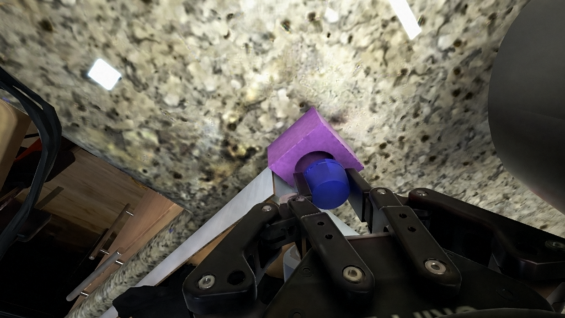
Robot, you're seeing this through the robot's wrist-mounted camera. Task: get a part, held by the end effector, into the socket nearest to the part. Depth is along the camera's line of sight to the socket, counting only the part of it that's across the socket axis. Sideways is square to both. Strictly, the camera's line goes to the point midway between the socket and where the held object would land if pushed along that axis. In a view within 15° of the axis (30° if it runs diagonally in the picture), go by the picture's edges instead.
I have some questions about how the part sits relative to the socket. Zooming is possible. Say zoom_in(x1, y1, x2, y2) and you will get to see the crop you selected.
zoom_in(270, 120, 370, 220)
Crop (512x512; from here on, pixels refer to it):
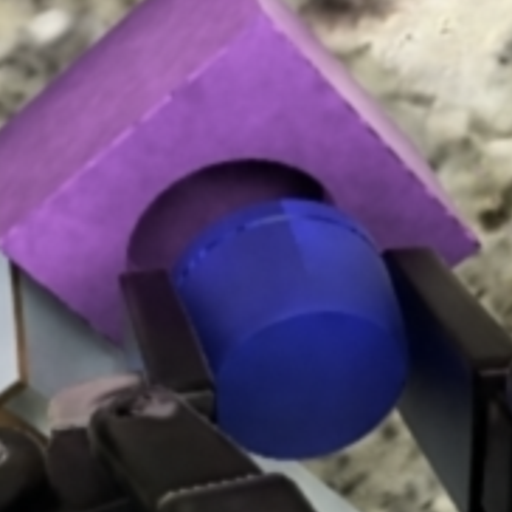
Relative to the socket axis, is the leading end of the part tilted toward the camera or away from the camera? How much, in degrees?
0.5° toward
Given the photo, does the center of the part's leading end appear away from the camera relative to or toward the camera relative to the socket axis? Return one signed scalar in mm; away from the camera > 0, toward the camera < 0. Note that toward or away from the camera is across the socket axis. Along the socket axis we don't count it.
3.0
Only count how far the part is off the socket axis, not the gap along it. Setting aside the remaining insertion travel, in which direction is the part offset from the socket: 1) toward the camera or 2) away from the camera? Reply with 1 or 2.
2
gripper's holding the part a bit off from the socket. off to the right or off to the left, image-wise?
to the right
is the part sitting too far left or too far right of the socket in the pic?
too far right
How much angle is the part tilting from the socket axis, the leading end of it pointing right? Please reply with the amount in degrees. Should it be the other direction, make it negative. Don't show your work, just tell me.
-0.1
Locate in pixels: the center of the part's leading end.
(271, 289)
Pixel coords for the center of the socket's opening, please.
(235, 255)
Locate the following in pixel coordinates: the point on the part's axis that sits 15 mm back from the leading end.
(296, 356)
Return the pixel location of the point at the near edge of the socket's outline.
(202, 165)
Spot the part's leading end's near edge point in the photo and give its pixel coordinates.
(241, 202)
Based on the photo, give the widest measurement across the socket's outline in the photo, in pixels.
224
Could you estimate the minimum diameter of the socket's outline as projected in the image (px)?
178
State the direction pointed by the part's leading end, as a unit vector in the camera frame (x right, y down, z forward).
[-0.08, -0.53, 0.84]
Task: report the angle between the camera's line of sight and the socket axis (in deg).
36.4
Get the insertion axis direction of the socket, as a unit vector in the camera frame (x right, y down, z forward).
[-0.07, -0.52, 0.85]
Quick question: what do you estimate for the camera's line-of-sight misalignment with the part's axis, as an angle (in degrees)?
38.9
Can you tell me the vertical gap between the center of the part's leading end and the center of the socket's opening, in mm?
6.5
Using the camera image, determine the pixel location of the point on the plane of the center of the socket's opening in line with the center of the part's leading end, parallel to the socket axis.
(261, 263)
